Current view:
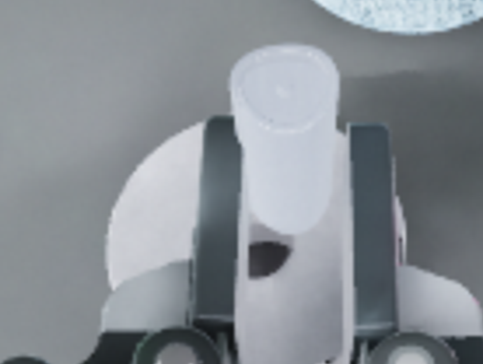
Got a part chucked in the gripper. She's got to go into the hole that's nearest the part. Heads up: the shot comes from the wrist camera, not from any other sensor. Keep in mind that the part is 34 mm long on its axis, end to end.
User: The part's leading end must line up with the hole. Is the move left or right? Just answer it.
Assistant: Left

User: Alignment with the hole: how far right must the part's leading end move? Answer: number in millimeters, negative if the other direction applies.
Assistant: -8

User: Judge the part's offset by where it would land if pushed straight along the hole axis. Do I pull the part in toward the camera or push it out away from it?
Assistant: Push it out away from the camera, 3 mm.

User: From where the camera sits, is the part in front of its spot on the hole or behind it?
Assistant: in front

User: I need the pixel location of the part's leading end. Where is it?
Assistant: [288, 193]

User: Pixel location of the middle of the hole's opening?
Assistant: [254, 236]

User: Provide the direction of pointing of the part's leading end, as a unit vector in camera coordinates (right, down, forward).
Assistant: [0.01, 0.43, 0.90]

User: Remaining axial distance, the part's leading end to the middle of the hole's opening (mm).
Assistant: 21 mm

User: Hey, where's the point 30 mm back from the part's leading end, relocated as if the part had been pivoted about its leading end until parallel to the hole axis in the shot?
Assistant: [279, 97]

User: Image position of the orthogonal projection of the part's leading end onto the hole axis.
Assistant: [244, 187]

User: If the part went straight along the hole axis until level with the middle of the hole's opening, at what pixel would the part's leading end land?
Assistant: [293, 242]
